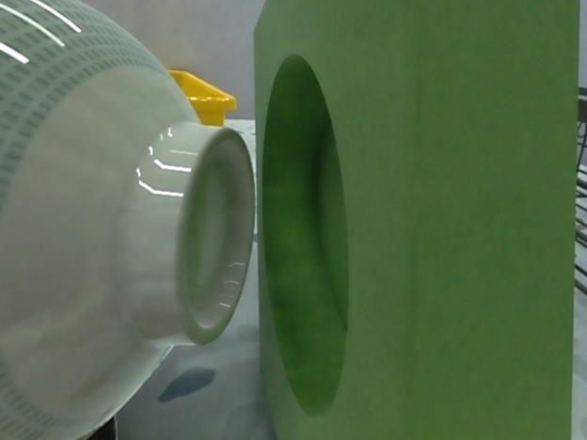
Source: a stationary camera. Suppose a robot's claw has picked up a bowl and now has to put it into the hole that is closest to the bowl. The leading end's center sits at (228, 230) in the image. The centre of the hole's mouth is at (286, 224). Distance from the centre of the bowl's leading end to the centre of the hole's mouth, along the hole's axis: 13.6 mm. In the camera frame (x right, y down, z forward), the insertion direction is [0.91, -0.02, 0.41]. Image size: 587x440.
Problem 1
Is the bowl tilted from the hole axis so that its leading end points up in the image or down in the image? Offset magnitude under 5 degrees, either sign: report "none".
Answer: Down
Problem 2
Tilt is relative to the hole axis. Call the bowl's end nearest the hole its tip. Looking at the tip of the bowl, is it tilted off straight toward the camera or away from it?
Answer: Toward
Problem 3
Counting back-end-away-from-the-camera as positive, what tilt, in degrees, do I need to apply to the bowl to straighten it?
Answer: -21 degrees
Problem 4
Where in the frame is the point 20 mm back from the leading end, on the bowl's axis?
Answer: (140, 226)
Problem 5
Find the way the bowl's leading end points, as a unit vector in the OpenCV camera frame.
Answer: [1.00, 0.05, 0.04]
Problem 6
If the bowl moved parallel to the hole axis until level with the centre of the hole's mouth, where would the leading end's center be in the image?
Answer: (287, 225)
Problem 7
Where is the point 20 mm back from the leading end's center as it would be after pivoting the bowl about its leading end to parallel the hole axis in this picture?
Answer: (126, 239)
